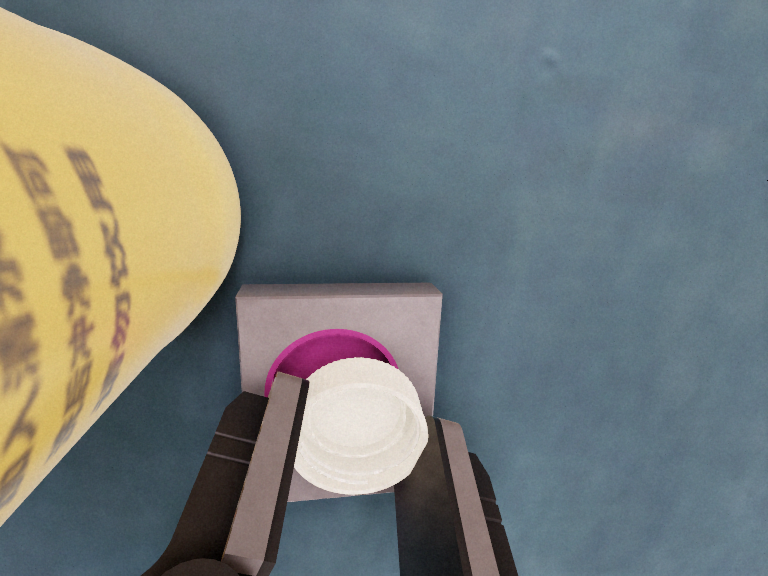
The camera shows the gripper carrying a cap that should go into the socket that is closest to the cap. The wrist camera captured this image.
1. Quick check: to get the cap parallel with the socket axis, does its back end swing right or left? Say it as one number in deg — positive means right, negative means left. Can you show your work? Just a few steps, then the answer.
Leading end at x=356, y=408
10 mm back along its center line: x=357, y=439
If it were straight, that would be at x=361, y=435
The difference has a component of 4.2 px left
At about 4.78 px/mm, that's 4.2 / 4.78 = 0.9 mm
Its back end leans asin(0.9 / 10) = 5° that way, so its leading end points right
So: 5
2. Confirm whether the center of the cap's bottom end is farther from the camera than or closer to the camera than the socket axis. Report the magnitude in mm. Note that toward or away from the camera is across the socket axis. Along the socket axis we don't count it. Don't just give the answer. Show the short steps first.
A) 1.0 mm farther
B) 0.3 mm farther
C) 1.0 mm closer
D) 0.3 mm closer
Leading end at x=356, y=408, socket at x=334, y=392
Gap along the axis ≈ 7.3 mm
Pushed straight in, it lands at x=353, y=392
Its miss has a component of 3.6 px farther from the camera
Scale that way ≈ 3.56 px/mm
Offset = 3.6 / 3.56 = 1.0 mm
So: A
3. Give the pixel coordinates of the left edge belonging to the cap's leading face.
x=294, y=416
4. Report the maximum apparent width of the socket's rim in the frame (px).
126 px
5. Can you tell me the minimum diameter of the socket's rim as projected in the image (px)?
109 px
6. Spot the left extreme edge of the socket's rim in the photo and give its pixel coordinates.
x=271, y=402
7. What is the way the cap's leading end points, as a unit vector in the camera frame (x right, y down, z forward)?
[-0.08, -0.39, 0.92]
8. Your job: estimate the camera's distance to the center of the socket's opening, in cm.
10.7 cm
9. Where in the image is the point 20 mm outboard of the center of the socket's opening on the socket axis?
x=339, y=443
